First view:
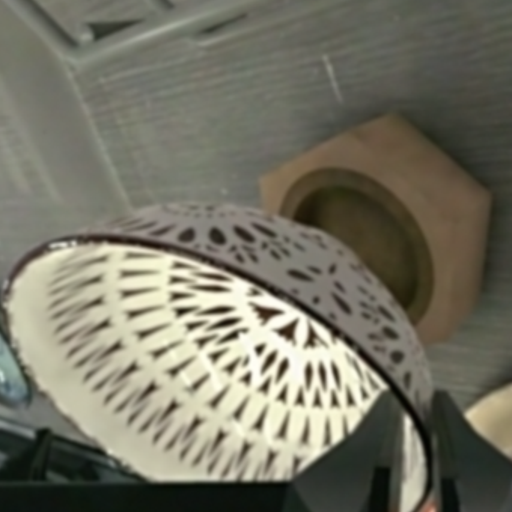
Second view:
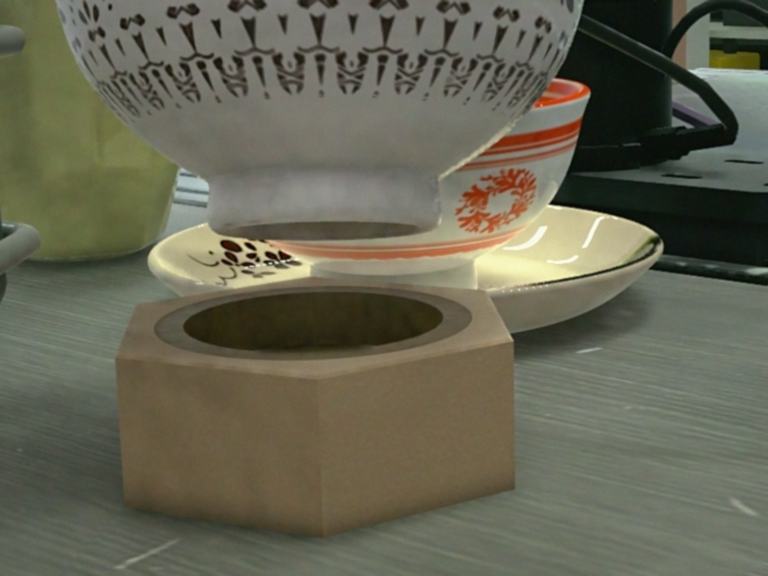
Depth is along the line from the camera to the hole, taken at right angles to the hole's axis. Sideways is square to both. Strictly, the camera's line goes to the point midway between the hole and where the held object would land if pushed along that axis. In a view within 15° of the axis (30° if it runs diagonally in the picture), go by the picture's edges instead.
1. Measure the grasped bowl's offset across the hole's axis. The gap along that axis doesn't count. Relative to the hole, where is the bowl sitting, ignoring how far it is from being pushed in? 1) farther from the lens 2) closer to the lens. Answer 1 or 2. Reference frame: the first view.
1
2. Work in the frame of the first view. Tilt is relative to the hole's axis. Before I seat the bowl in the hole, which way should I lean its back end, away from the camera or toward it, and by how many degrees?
Away from the camera, by 3.1 degrees.
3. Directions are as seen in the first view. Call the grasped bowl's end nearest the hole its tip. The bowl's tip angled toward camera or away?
away
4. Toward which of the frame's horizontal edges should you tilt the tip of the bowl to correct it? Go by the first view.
Toward the bottom edge
